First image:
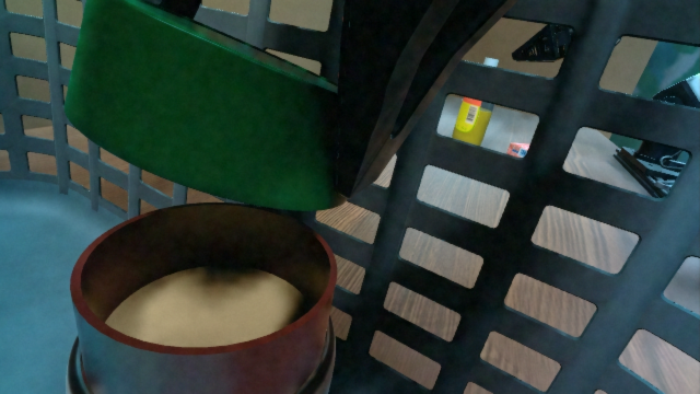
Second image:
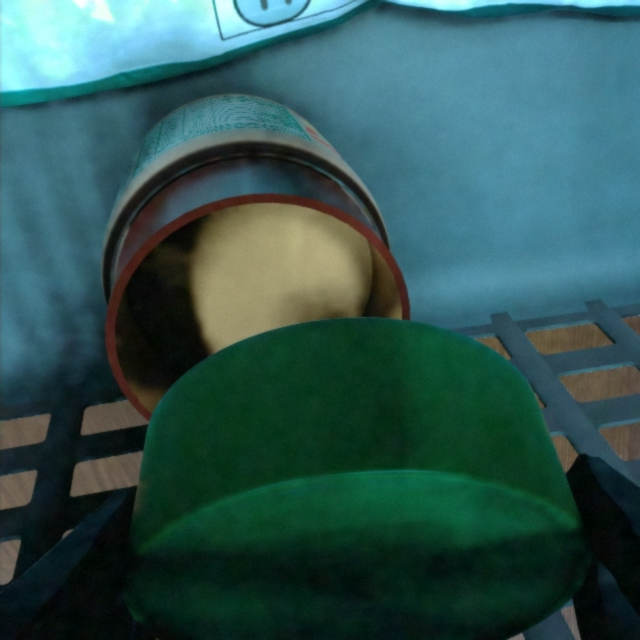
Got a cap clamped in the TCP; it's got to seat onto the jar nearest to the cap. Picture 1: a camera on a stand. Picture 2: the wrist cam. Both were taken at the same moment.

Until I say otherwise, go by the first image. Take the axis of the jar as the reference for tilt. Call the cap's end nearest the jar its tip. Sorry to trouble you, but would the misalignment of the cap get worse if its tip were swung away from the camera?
No

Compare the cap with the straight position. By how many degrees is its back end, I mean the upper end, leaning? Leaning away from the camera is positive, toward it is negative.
+2°

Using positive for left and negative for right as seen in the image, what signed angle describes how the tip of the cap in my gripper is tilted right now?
15°

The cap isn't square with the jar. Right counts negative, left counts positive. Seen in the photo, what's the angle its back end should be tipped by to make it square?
15°

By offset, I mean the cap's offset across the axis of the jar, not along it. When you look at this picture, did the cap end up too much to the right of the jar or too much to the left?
right

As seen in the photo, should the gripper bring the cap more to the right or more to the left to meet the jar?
It should bring it more to the left.

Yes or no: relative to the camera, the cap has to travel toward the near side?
Yes
